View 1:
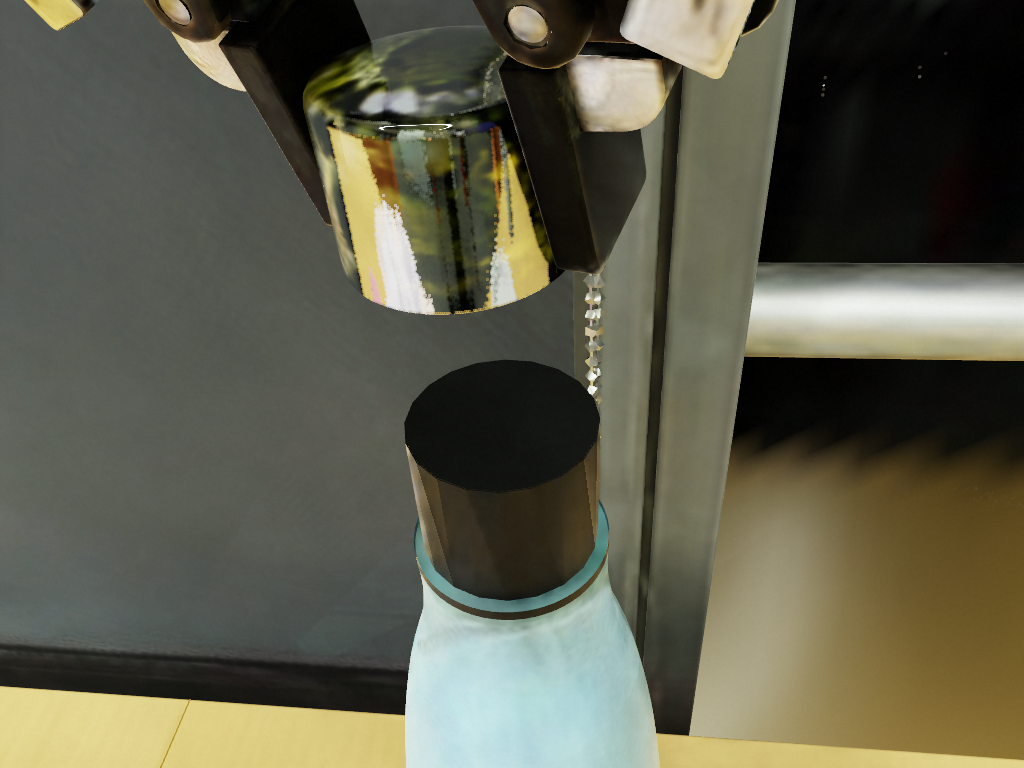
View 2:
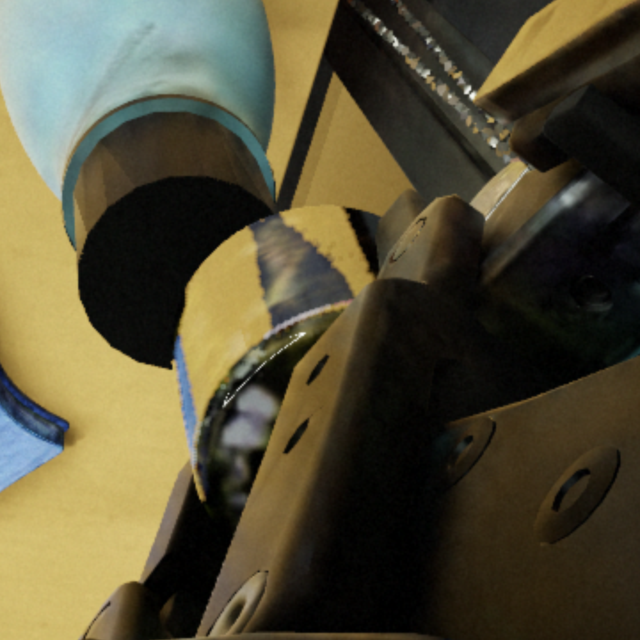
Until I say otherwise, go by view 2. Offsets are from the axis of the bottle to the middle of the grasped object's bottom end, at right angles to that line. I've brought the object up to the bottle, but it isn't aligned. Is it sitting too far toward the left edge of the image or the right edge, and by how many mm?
The right edge, 15 mm
